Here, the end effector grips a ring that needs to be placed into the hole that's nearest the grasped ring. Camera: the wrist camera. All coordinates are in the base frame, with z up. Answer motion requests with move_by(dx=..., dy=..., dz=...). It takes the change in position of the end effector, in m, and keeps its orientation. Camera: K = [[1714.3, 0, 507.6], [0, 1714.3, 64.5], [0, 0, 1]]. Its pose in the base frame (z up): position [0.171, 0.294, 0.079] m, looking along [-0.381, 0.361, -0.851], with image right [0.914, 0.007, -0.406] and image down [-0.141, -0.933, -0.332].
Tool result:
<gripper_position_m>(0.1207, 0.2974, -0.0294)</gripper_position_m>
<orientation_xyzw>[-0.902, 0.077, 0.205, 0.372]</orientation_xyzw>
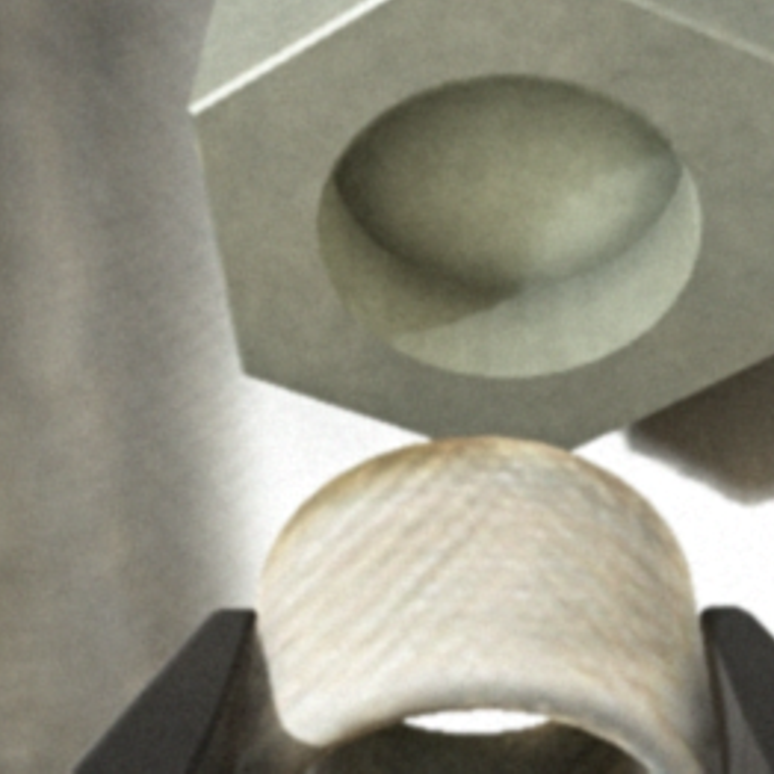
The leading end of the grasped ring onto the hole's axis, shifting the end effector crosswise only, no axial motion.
move_by(dx=0.0036, dy=0.0020, dz=0.0013)

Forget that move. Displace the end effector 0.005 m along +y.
move_by(dx=0.0000, dy=0.0050, dz=0.0000)

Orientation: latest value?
[-0.902, 0.077, 0.205, 0.372]
